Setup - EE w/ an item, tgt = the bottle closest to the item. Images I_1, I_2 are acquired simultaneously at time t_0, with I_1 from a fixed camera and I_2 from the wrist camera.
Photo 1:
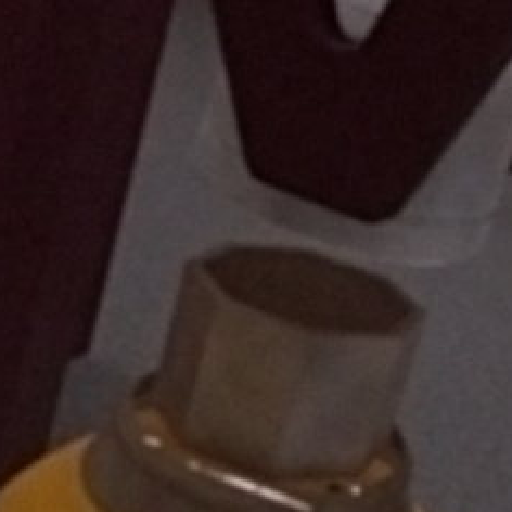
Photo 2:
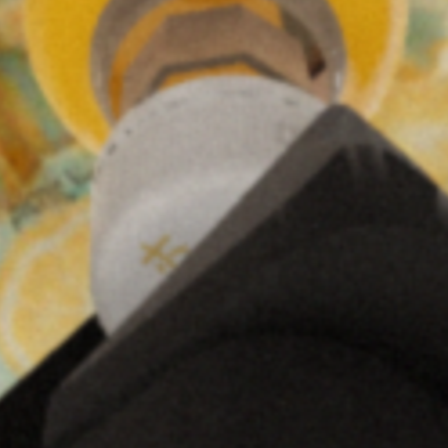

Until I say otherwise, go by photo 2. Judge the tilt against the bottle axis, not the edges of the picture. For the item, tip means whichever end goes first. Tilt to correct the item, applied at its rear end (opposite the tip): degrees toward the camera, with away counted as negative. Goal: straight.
3°
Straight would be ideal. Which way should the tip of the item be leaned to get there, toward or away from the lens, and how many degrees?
Away from the lens, 3°
